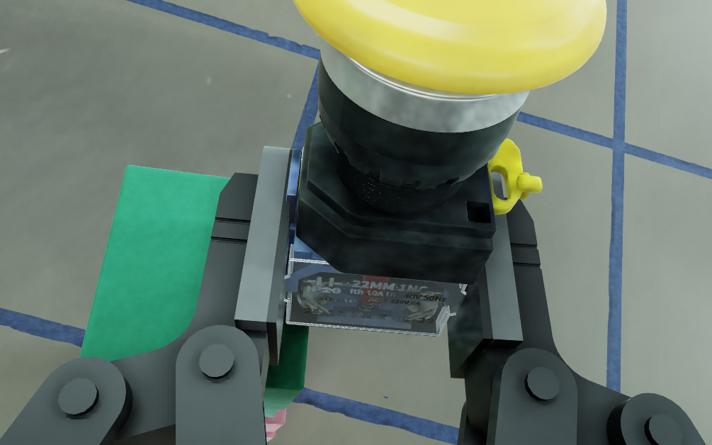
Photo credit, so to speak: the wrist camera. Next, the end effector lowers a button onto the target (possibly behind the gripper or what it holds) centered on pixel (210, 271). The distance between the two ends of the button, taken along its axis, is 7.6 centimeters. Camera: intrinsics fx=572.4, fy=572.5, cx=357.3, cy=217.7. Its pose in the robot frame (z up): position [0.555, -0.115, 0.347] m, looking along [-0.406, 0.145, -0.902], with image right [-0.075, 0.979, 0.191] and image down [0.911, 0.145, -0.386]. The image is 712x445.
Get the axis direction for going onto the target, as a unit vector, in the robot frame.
[0.00, 0.00, -1.00]
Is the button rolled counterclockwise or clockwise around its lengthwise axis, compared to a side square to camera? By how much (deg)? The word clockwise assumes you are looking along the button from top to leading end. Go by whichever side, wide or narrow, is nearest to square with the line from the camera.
Counterclockwise, 11°
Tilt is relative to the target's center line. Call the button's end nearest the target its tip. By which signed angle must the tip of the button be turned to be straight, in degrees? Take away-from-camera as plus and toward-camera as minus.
+12°
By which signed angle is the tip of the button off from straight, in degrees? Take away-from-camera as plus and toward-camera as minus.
-12°
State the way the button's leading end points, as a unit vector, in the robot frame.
[0.22, 0.08, -0.97]
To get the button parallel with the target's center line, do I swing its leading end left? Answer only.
Yes
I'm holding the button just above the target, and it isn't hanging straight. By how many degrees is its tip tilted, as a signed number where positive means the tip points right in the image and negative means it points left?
6°
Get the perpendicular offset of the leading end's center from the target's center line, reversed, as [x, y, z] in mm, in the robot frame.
[-0.1, -33.6, 0.0]
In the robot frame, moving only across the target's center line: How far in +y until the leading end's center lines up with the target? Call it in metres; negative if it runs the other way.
-0.0336
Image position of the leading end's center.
[364, 276]
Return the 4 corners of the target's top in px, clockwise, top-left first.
[124, 162], [321, 187], [304, 390], [73, 373]
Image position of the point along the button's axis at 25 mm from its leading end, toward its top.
[382, 207]
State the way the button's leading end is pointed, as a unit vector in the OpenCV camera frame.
[-0.12, 0.59, 0.80]
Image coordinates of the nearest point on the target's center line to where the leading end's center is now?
[208, 255]
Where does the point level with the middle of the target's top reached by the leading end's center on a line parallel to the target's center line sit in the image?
[355, 290]
